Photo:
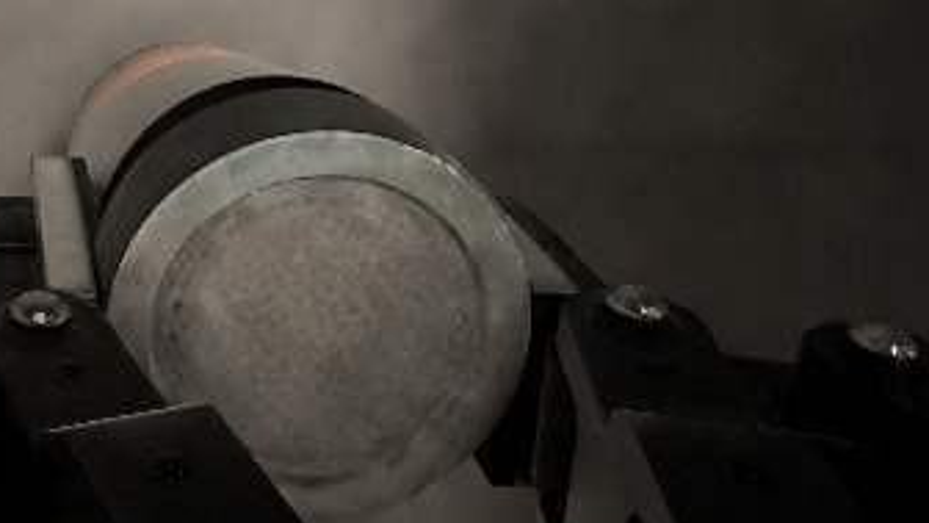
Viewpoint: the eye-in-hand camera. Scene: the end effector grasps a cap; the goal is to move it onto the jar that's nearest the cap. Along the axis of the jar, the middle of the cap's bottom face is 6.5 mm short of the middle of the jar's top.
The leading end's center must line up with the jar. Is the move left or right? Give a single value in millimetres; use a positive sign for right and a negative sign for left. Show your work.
Leading end at (285,274), jar at (277,261)
Gap along the axis ≈ 6.5 mm
Pushed straight on, it lands at (274,261)
Its miss has a component of 4.0 px left
Scale that way ≈ 9.34 px/mm
Offset = 4.0 / 9.34 = 0.4 mm
Answer: 0.4
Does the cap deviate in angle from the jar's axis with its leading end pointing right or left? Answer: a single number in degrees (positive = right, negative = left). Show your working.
Leading end at (285,274)
10 mm back along its center line: (311,321)
If it were straight, that would be at (305,296)
The difference has a component of 6.2 px right
At about 10.54 px/mm, that's 6.2 / 10.54 = 0.6 mm
Its rear end leans asin(0.6 / 10) = 3° that way, so its leading end points left
Answer: -3
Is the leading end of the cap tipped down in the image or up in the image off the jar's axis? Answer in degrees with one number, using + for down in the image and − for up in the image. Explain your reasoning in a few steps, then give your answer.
Leading end at (285,274)
10 mm back along its center line: (311,321)
If it were straight, that would be at (305,296)
The difference has a component of 26.0 px down in the image
At about 10.5 px/mm, that's 26.0 / 10.5 = 2.5 mm
Its rear end leans asin(2.5 / 10) = 14° that way, so its leading end points up in the image
Answer: -14
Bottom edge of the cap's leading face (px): (274,449)
